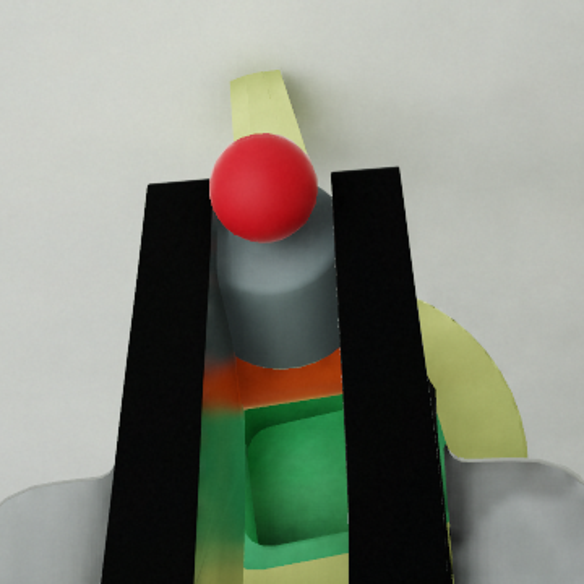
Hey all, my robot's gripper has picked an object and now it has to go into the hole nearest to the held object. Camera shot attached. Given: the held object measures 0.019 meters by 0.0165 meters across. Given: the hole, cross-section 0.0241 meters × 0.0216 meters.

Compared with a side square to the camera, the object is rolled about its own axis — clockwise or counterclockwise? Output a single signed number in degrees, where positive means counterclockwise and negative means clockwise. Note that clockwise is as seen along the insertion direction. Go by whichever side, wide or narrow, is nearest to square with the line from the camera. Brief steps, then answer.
Across its leading end, its midline runs from [213, 355] to [375, 329]
Square to the camera, that would run from [213, 359] to [374, 326]
So it's rolled about 3° clockwise
So: -3
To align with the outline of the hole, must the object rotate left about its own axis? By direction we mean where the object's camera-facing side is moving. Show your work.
Across its leading end, its midline runs from [213, 355] to [375, 329]
Matched to the hole, that would run from [213, 358] to [374, 326]
So it's rolled about 2° left
So: no
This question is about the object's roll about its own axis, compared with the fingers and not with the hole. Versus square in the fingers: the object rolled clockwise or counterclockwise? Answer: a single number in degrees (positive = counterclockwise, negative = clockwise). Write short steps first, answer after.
Across its leading end, its midline runs from [213, 355] to [375, 329]
Square in the fingers, that would run from [213, 348] to [376, 336]
So it's rolled about 6° counterclockwise
So: 6
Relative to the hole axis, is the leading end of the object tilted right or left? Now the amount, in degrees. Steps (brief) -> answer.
Leading end at [294, 342]
30 mm back along its center line: [257, 156]
If it were straight, that would be at [238, 162]
The difference has a component of 19.9 px right
At about 11.34 px/mm, that's 19.9 / 11.34 = 1.8 mm
Its tail end leans asin(1.8 / 30) = 3° that way, so its leading end points left
So: 3° left
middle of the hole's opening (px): [326, 444]
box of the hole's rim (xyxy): [225, 349, 442, 554]
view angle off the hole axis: 26°
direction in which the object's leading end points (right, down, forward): [0.13, 0.75, 0.65]
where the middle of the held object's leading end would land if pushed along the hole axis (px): [325, 442]
